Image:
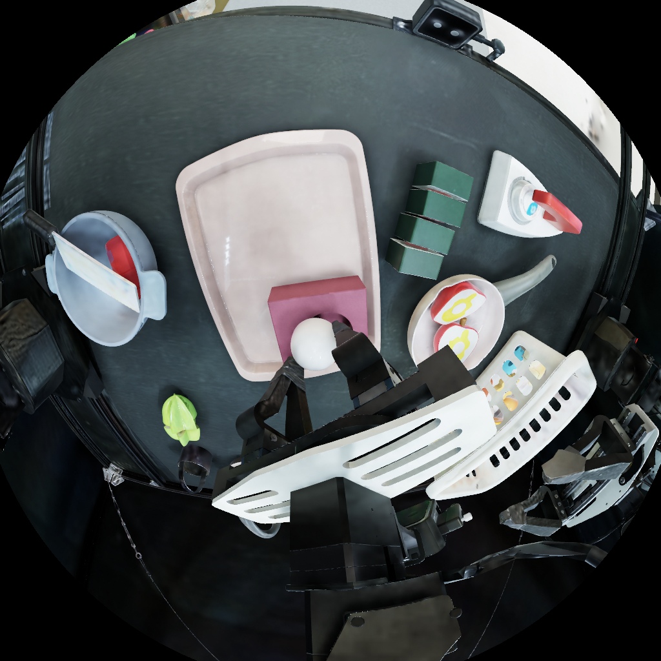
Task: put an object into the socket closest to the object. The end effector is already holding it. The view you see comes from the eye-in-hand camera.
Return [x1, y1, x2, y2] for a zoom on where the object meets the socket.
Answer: [260, 290, 380, 410]
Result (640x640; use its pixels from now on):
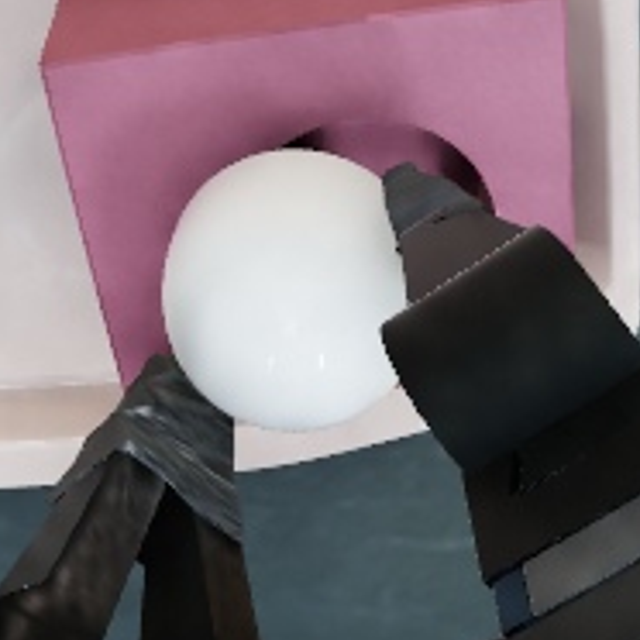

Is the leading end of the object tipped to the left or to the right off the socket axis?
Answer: right

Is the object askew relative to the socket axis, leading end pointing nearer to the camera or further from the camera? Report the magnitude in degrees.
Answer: 9° further

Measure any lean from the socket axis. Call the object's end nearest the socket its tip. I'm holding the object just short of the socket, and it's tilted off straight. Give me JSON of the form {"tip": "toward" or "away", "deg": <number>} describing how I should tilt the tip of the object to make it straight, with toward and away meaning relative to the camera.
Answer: {"tip": "toward", "deg": 9}
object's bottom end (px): (300, 268)
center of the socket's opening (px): (365, 237)
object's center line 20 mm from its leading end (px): (290, 332)
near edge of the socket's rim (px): (350, 119)
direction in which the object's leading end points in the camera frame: [0.02, -0.40, 0.92]
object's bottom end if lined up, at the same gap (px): (369, 261)
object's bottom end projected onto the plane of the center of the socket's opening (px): (297, 244)
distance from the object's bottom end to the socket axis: 10.4 mm
